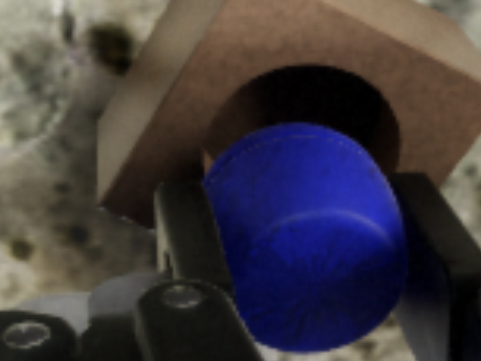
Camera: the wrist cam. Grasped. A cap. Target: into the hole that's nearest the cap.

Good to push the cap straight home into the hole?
Not yet. Move the cap 0.0043 m right and 0.0058 m towards the camera. Then guide it straight in.

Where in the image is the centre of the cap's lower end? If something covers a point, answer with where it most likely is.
(287, 197)

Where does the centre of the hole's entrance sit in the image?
(301, 153)

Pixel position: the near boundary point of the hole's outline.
(276, 68)

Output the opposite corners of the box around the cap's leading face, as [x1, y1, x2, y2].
[197, 118, 378, 271]

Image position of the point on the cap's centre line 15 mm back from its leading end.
(303, 253)

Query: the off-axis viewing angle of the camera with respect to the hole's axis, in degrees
32

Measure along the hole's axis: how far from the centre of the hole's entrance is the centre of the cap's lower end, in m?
0.0027 m

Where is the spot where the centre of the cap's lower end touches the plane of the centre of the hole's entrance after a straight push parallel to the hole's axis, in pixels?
(285, 189)
